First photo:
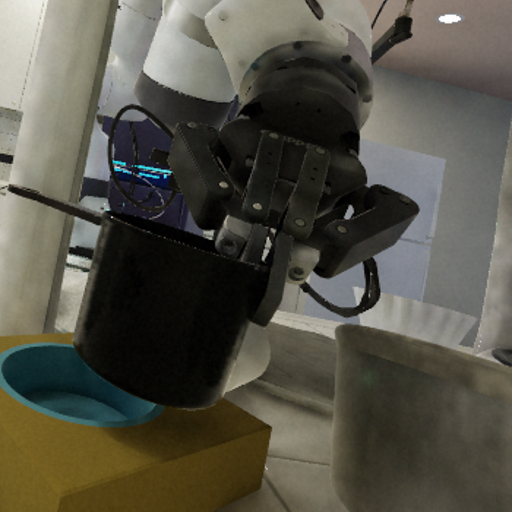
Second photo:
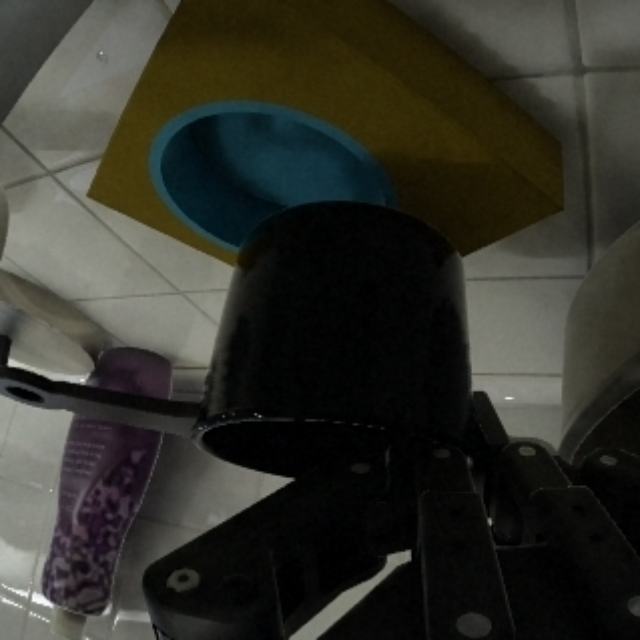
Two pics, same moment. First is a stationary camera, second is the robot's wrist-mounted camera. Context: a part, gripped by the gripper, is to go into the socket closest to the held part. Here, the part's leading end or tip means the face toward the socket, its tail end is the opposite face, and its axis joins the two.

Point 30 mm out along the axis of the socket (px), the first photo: [93, 315]
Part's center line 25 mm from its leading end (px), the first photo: [161, 313]
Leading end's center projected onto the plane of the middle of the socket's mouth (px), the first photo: [137, 404]
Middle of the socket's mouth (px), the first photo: [80, 377]
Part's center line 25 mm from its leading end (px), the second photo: [344, 337]
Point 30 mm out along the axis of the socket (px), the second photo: [244, 275]
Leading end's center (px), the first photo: [144, 367]

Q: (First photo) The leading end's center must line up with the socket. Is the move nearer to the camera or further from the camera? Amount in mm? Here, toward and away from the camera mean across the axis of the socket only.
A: 12.6 mm further

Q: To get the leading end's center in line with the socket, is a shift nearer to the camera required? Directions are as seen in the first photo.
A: No
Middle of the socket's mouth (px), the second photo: [269, 197]

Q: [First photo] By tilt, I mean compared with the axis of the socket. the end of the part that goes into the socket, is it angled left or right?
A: left

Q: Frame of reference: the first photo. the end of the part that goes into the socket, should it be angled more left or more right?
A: right
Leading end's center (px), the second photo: [351, 265]
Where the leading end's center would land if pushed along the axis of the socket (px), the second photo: [361, 223]

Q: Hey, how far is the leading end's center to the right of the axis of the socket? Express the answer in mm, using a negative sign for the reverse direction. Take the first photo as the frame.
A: 28.3

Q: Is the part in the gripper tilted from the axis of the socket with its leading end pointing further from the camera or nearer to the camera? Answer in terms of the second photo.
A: Further

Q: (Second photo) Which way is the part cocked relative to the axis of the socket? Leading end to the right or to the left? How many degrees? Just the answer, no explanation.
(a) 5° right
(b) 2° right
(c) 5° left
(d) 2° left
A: c

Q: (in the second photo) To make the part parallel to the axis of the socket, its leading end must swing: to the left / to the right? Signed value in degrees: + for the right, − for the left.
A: 5
